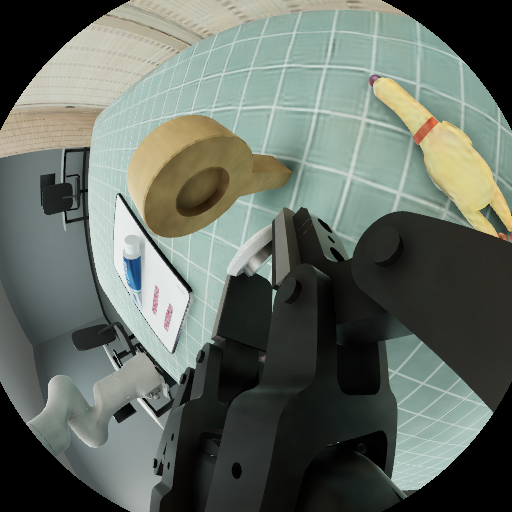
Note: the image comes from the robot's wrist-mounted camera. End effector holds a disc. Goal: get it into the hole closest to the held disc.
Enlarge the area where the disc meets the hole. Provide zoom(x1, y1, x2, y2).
zoom(100, 90, 300, 290)
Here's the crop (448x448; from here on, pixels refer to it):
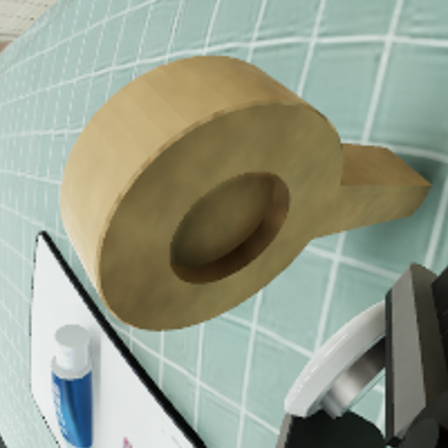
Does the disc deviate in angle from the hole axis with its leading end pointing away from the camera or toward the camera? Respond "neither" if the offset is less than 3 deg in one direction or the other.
Toward
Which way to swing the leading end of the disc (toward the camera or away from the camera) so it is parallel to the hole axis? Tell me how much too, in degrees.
Away, 5.2 deg
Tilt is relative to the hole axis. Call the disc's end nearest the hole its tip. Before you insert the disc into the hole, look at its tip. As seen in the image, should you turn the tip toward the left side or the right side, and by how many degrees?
The right side, 3.3 degrees
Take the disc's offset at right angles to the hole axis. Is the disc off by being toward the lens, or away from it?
Toward the lens, 3.9 mm.
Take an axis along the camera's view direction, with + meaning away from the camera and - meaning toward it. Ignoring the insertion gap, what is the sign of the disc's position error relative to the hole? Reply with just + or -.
-
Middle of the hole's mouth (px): (232, 231)
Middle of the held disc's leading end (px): (332, 341)
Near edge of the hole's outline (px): (202, 196)
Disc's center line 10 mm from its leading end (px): (370, 380)
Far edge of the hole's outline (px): (256, 258)
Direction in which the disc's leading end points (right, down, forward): [-0.69, -0.71, 0.11]
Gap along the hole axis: 35.7 mm
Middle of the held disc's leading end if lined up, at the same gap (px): (333, 348)
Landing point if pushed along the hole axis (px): (227, 221)
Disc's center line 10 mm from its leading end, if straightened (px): (367, 382)
